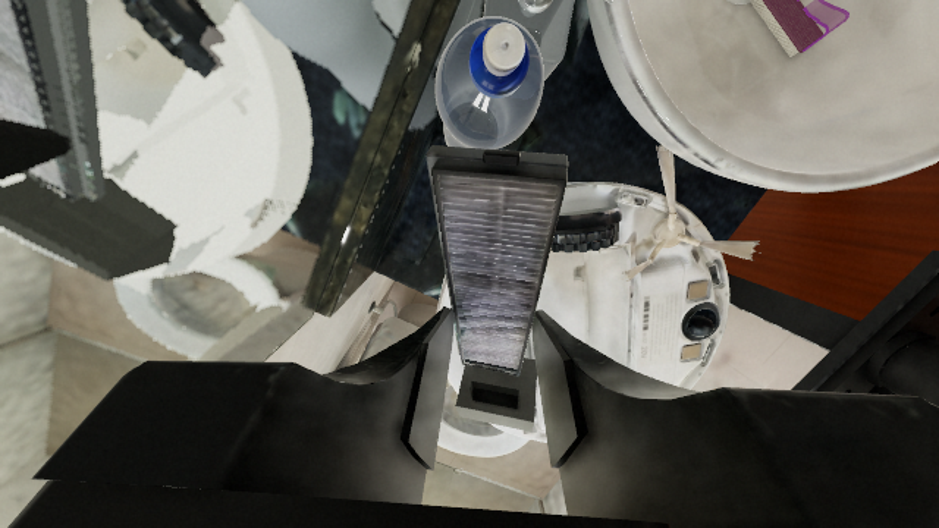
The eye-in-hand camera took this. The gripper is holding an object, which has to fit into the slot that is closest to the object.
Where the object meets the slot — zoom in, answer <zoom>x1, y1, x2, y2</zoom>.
<zoom>350, 170, 640, 460</zoom>
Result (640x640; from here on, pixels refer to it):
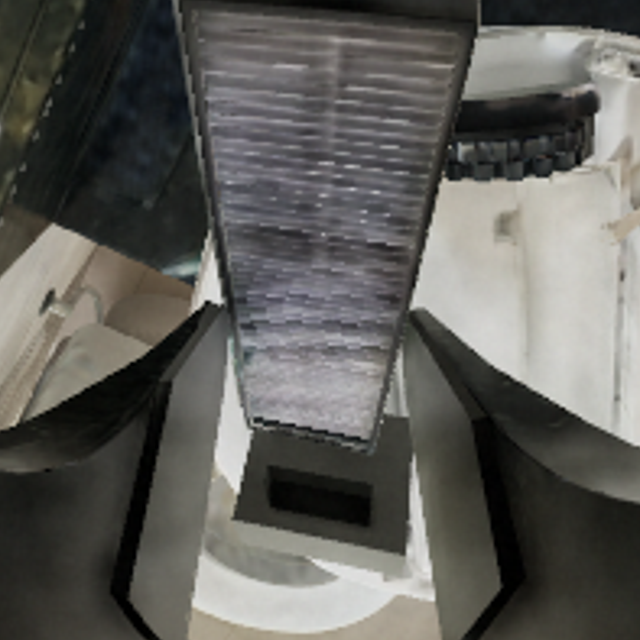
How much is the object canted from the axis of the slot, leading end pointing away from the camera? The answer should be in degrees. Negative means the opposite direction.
0
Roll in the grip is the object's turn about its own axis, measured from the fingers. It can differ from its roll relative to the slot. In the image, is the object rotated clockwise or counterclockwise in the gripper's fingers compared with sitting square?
clockwise
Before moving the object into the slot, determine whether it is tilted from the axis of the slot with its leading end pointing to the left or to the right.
Left
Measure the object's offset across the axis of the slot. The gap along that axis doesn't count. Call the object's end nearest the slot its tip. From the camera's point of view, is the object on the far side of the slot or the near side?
The near side
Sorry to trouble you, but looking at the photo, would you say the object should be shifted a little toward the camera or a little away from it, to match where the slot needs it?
away
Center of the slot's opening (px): [316, 494]
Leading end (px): [305, 421]
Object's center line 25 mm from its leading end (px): [306, 386]
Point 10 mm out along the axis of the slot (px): [315, 487]
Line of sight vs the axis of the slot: 17°
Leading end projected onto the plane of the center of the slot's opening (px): [317, 518]
